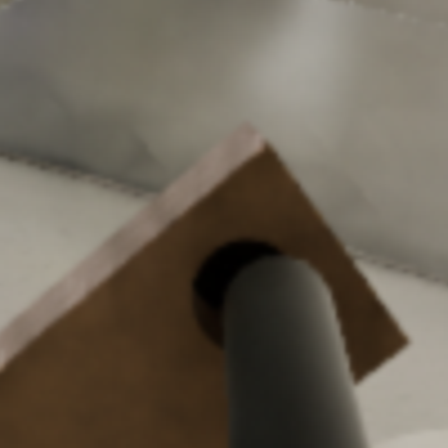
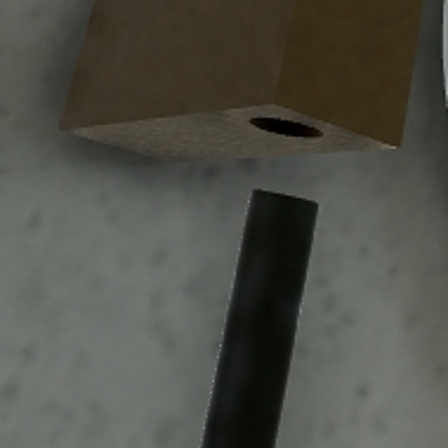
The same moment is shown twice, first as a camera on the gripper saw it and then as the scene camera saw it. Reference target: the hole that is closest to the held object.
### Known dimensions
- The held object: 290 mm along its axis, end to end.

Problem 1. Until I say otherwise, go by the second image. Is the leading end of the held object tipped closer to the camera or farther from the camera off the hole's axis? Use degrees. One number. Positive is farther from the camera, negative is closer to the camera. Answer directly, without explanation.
-7.6

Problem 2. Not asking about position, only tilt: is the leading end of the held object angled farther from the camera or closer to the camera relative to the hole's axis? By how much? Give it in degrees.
Closer, 7.6°

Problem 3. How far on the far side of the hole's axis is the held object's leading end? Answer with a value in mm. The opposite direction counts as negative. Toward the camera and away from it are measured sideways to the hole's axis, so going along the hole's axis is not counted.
-1
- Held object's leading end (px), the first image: (277, 310)
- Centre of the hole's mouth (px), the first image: (247, 298)
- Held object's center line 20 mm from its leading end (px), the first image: (287, 391)
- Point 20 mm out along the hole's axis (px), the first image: (262, 342)
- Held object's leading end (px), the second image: (286, 193)
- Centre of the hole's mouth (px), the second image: (286, 128)
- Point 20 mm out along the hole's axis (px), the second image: (258, 267)
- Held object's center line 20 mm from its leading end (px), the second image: (256, 339)
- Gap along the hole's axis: 10 mm
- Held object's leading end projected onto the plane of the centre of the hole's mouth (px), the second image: (299, 128)
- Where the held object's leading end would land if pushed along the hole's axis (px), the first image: (268, 291)

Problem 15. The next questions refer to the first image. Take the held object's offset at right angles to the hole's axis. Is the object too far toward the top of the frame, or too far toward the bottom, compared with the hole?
Too far toward the top

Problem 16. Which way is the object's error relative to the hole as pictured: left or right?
Right

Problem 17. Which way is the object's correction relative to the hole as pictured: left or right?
Left
